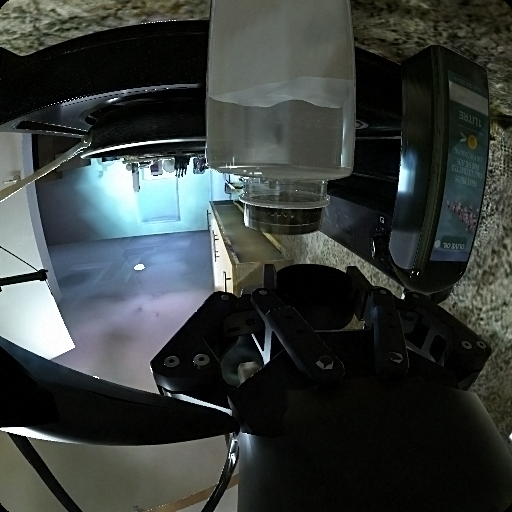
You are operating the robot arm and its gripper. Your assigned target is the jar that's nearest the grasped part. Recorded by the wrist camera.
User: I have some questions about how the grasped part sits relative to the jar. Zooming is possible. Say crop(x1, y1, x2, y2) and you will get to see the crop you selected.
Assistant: crop(190, 100, 500, 410)
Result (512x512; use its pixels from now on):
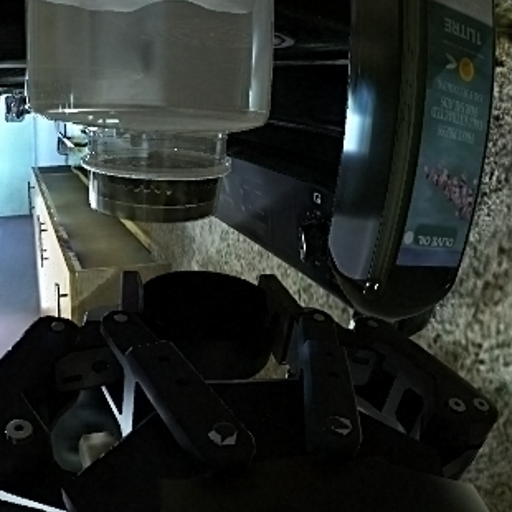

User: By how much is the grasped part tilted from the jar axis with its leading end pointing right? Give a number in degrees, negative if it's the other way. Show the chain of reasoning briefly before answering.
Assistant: Leading end at (209, 299)
10 mm back along its center line: (205, 322)
If it were straight, that would be at (205, 322)
The difference has a component of 0.2 px left
At about 2.58 px/mm, that's 0.2 / 2.58 = 0.1 mm
Its back end leans asin(0.1 / 10) = 1° that way, so its leading end points right
So: +1

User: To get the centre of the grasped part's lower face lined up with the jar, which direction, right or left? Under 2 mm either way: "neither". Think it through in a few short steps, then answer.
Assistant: Leading end at (209, 299), jar at (154, 203)
Gap along the axis ≈ 30.8 mm
Pushed straight on, it lands at (218, 220)
Its miss has a component of 65.8 px right
Scale that way ≈ 2.76 px/mm
Offset = 65.8 / 2.76 = 23.8 mm
So: left

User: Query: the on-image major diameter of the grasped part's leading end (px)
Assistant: 146 px

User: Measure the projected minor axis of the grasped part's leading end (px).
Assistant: 69 px

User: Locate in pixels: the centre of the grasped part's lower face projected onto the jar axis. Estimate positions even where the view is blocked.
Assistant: (150, 276)
